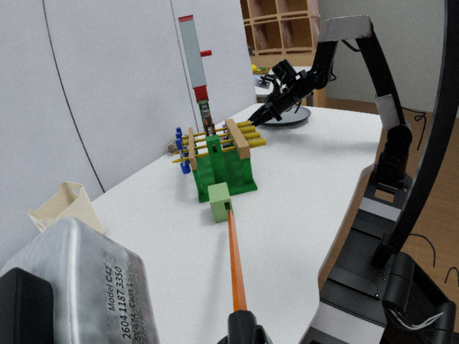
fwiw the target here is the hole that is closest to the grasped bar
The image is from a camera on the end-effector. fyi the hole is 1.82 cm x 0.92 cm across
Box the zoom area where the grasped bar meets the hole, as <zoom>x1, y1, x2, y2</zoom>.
<zoom>170, 160, 270, 260</zoom>
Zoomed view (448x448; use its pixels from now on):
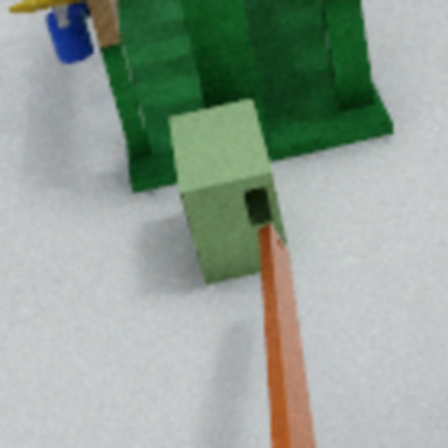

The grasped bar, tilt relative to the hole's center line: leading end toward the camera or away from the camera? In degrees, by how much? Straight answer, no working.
Away, 21°

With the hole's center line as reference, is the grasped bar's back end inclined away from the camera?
No

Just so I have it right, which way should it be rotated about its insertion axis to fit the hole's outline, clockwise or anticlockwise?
Clockwise

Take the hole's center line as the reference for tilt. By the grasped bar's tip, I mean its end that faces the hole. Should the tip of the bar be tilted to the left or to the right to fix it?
The tip should be tilted to the left.

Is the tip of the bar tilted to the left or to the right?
The tip is tilted to the right.
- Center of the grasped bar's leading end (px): (272, 230)
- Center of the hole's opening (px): (258, 206)
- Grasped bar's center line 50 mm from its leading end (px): (277, 276)
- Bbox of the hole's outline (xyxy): [242, 186, 273, 226]
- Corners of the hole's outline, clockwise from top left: (242, 191), (265, 186), (273, 221), (250, 226)
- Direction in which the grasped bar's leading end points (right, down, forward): [-0.03, -0.16, 0.99]
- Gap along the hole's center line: 18.6 mm
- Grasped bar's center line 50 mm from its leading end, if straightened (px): (295, 317)
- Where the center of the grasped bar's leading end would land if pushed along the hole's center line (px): (265, 201)
